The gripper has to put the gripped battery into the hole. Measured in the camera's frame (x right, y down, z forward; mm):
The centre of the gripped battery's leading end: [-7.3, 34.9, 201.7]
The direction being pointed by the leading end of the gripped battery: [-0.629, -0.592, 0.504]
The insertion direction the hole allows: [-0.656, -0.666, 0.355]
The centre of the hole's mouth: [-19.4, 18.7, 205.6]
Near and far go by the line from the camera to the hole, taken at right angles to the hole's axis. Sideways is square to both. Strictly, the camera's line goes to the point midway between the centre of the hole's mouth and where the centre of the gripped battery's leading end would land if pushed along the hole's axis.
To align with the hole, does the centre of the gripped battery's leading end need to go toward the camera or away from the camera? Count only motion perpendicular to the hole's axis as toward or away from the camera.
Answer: toward

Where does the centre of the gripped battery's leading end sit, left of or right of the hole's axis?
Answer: left

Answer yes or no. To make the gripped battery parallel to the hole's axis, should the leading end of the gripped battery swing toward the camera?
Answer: yes
